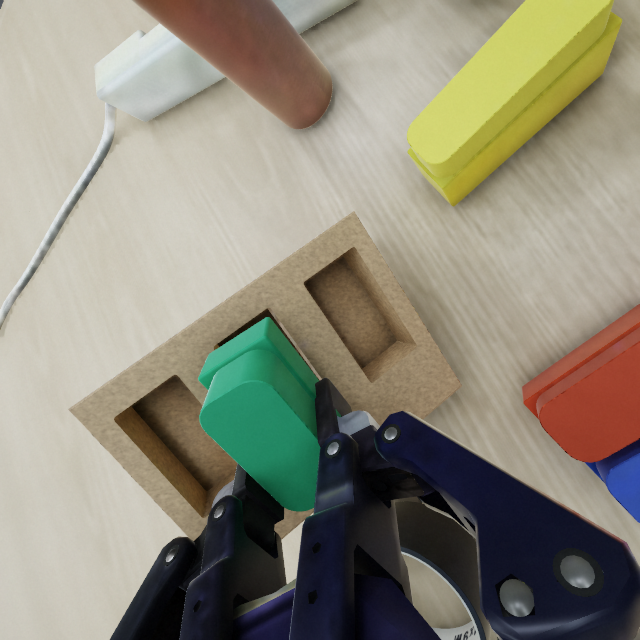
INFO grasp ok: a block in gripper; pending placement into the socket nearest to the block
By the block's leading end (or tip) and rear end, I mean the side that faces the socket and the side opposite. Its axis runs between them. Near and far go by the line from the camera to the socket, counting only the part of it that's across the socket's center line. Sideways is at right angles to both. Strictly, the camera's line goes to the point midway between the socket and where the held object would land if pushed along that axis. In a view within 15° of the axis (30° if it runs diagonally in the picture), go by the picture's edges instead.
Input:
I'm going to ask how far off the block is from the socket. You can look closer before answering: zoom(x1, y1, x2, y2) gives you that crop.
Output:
zoom(180, 250, 430, 500)
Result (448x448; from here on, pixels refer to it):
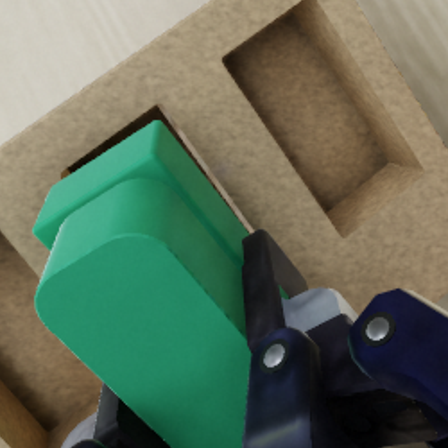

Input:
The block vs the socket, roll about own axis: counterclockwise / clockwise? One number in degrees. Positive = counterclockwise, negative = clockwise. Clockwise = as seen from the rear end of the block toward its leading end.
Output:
1

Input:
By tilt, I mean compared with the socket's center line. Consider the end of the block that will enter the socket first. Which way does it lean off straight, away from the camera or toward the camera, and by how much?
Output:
Toward the camera, 13°

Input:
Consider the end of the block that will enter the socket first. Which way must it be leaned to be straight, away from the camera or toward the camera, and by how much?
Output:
Away from the camera, 13°

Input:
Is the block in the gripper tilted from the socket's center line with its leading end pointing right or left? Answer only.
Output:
right

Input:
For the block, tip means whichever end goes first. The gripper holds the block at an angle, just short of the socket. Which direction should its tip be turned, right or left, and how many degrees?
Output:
Left, 17 degrees
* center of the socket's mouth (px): [180, 231]
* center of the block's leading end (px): [182, 247]
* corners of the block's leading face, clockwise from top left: [47, 188], [159, 117], [301, 299], [201, 355]
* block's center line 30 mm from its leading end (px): [178, 332]
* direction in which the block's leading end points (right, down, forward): [-0.08, -0.40, 0.91]
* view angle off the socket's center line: 16°
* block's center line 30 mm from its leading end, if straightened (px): [203, 286]
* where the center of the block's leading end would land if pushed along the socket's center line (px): [174, 232]
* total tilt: 21°
